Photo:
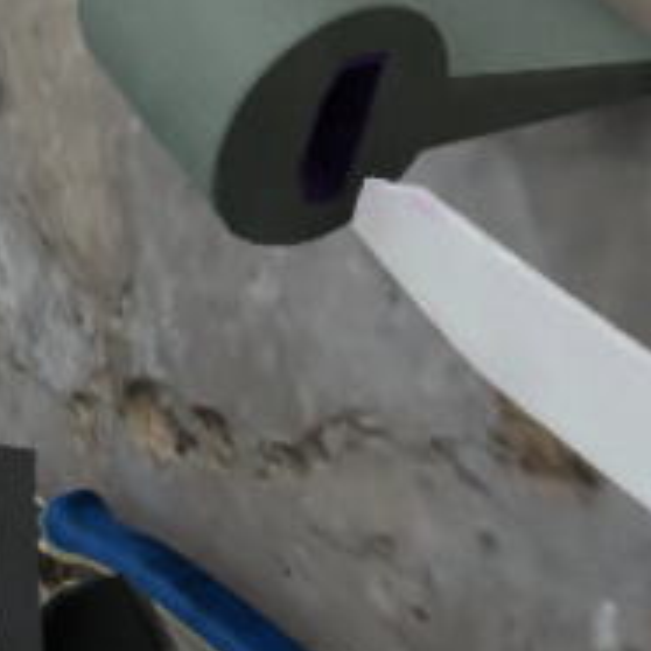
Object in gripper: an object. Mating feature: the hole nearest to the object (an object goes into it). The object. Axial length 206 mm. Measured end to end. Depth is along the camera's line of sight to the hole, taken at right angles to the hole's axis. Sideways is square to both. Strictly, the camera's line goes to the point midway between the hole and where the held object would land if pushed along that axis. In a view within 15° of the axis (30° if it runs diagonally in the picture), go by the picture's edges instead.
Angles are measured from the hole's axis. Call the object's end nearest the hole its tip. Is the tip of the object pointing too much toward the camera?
Yes
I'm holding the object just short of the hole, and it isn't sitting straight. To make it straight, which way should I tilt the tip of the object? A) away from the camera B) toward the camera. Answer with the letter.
A
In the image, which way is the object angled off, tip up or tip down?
Tip down
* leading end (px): (359, 199)
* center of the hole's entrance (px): (337, 132)
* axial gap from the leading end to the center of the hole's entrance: 8.7 mm
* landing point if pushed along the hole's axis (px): (318, 156)
